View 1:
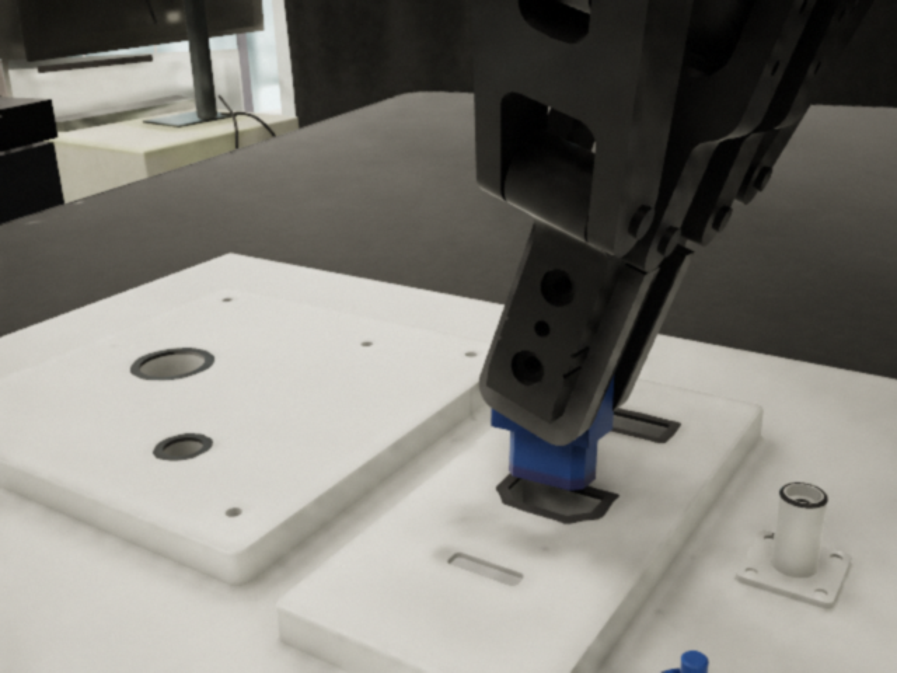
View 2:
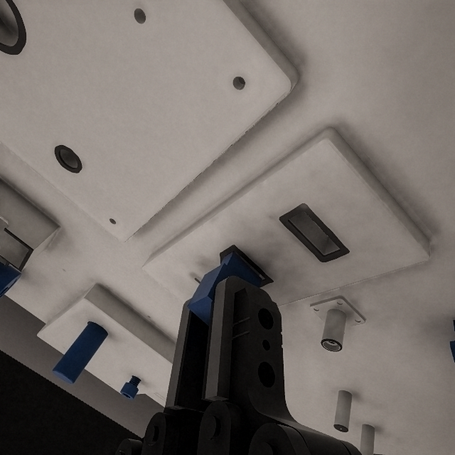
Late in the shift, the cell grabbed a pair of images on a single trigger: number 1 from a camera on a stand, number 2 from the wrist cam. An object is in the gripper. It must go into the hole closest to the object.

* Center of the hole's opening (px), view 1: (550,496)
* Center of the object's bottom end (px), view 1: (549,476)
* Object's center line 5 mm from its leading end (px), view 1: (550,453)
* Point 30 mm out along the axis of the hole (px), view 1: (553,357)
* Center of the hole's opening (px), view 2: (242,268)
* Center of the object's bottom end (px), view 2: (241,269)
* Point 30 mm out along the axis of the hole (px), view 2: (213,330)
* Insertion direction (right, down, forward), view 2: [0.37, -0.64, 0.67]
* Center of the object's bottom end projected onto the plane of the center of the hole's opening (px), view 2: (243,264)
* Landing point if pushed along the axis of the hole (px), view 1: (549,488)

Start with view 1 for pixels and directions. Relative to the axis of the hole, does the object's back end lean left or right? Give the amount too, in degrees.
Right, 1 degree

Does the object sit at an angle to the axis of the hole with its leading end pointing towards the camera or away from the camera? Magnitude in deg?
Towards, 7 degrees

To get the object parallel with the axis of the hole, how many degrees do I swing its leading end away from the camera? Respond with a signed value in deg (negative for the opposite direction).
7

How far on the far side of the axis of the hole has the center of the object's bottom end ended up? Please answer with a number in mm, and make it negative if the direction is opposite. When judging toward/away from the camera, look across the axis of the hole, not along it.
3.0

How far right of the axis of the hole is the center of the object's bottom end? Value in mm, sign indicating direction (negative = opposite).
-0.3
